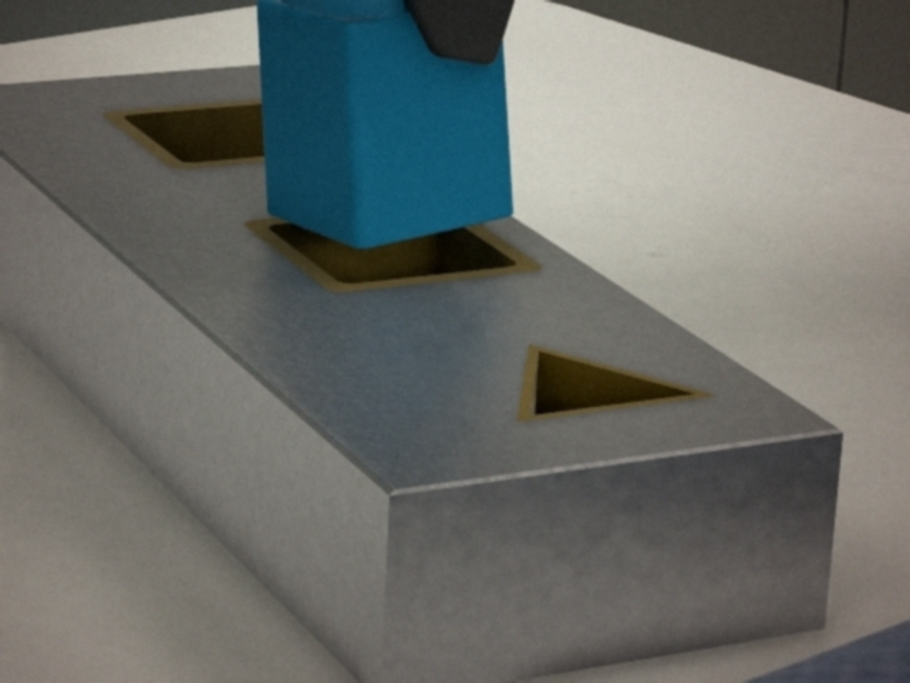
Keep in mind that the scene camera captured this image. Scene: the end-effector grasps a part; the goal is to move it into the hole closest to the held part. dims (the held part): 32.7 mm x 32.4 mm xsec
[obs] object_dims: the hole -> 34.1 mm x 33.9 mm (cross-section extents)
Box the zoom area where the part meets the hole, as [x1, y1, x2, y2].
[210, 0, 660, 450]
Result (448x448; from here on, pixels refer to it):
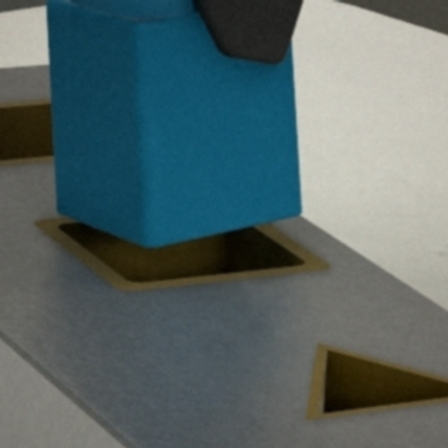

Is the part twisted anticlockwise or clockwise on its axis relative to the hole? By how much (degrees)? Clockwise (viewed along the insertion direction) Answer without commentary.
7° anticlockwise

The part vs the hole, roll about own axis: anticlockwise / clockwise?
Anticlockwise

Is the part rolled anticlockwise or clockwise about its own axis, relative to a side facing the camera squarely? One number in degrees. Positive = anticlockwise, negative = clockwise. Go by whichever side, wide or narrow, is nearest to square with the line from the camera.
31
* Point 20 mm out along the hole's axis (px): [184, 135]
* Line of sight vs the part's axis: 75°

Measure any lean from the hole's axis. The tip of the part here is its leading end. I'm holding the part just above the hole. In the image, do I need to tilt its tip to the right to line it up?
No

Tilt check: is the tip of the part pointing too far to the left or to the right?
right
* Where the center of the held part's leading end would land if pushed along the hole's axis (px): [177, 244]
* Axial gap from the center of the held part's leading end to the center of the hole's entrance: 6 mm
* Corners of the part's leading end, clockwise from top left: [52, 212], [206, 179], [307, 214], [148, 250]
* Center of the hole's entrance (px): [180, 244]
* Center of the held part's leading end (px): [178, 213]
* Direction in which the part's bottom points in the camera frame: [0.05, 0.95, 0.30]

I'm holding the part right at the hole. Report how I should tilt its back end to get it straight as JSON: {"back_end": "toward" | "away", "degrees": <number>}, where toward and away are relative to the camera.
{"back_end": "toward", "degrees": 2}
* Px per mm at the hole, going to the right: 5.7
